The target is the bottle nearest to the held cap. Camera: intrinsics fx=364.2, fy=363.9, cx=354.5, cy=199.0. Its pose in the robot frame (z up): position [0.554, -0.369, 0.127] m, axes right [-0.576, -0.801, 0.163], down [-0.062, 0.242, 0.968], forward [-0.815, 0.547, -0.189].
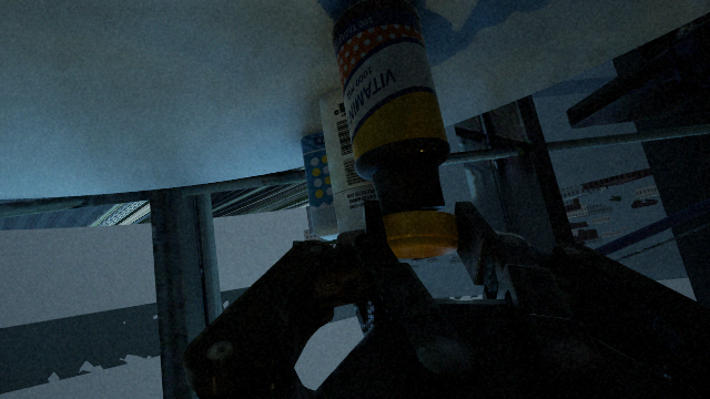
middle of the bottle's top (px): [413, 214]

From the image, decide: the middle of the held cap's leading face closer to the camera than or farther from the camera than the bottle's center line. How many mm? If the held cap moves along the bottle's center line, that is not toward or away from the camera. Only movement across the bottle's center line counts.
Unclear from this view: probably between 9 mm closer and 9 mm farther. A closer look or another angle would help.

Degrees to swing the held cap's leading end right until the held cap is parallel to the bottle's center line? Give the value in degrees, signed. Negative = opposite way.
-6

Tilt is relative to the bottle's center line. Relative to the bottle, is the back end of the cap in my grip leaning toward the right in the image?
No
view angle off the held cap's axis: 77 deg
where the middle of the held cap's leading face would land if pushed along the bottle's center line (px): [412, 214]
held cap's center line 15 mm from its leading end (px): [416, 252]

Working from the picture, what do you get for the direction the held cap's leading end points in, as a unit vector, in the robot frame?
[-0.17, -0.05, -0.99]

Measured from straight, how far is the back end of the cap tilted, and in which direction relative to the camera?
7°, toward the camera

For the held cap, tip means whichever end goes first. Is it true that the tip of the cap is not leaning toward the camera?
Yes

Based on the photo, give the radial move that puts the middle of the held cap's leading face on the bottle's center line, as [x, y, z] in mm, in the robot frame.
[-0.1, -0.4, 0.0]
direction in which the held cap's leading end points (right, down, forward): [-0.03, -0.96, 0.29]
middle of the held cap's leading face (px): [413, 221]
